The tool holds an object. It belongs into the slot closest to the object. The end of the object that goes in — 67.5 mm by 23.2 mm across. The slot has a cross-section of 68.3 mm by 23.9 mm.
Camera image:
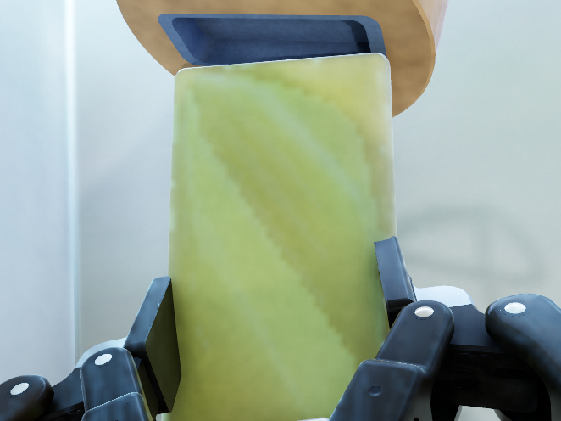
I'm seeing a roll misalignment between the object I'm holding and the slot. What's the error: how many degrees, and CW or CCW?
9° CW
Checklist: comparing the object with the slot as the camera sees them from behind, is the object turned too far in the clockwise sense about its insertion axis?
Yes
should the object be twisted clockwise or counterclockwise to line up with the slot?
counterclockwise
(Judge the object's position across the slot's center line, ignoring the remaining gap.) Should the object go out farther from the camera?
Yes
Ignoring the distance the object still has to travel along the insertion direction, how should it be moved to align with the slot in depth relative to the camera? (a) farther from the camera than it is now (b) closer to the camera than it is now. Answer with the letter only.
a
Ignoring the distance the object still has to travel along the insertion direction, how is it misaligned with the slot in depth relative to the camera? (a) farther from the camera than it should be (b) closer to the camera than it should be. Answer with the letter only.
b
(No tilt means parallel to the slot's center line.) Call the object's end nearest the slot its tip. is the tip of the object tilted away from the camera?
no
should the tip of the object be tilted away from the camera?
yes
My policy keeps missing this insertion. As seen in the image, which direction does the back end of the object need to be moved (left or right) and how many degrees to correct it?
Left, 17 degrees
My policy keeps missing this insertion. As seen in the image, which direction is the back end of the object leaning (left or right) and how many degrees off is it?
Right, 17 degrees
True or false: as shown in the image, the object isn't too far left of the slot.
True
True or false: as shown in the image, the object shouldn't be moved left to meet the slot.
False
